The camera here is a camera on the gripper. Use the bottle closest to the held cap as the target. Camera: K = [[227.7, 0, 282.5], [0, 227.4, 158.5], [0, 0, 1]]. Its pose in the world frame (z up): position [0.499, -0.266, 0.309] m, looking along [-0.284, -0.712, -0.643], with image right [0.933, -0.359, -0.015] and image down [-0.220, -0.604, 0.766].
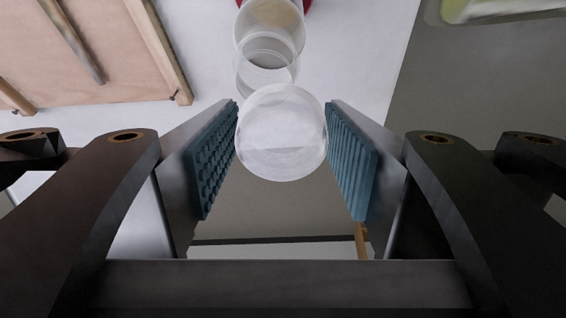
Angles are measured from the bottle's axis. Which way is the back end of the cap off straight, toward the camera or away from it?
Toward the camera, by 14°.
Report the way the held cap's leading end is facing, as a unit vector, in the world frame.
[-0.09, -0.22, -0.97]
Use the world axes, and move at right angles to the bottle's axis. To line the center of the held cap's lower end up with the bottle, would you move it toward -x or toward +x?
-x
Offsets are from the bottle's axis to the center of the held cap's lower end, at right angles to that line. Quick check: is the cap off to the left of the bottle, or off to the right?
It's off to the right.
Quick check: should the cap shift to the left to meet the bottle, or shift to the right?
It should shift to the left.
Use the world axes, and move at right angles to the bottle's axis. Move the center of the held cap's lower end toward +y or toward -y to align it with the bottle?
+y
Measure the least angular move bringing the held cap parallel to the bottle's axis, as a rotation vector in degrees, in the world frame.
[13, -5, 0]
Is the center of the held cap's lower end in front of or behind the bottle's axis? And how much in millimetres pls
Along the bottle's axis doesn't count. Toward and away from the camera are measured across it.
2.5 mm behind
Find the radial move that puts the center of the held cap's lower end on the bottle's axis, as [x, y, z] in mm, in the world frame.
[-8.5, 7.0, 0.0]
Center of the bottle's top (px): (264, 81)
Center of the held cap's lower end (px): (282, 125)
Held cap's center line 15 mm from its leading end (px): (281, 141)
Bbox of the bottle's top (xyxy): [235, 52, 293, 105]
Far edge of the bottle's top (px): (263, 105)
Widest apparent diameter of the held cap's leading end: 87 px
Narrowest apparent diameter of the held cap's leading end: 77 px
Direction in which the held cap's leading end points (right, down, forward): [0.01, -0.59, 0.80]
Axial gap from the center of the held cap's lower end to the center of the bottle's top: 33.4 mm
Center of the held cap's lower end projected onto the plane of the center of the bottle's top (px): (283, 87)
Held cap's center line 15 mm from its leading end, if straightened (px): (281, 147)
